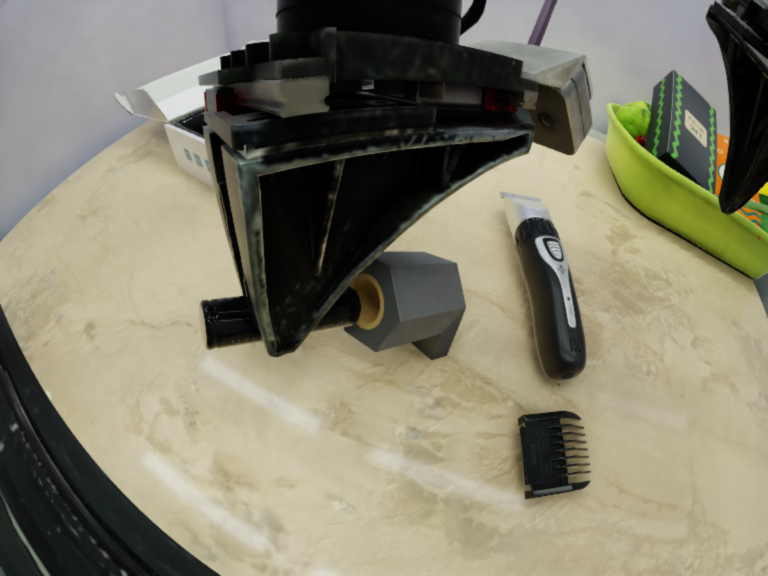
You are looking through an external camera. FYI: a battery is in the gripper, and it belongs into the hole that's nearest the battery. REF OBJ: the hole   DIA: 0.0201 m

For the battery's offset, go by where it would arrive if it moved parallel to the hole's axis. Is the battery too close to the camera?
No.
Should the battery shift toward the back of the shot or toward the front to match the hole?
Toward the front
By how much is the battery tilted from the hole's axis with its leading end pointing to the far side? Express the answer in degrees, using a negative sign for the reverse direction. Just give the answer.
-3
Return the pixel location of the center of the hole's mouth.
[364, 301]
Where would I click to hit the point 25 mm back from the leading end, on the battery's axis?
[302, 311]
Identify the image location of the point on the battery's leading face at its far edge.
[340, 306]
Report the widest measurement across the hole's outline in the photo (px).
45
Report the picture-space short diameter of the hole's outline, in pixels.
28
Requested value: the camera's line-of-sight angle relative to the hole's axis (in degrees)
51
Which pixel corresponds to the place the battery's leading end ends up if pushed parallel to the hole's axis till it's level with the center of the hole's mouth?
[356, 304]
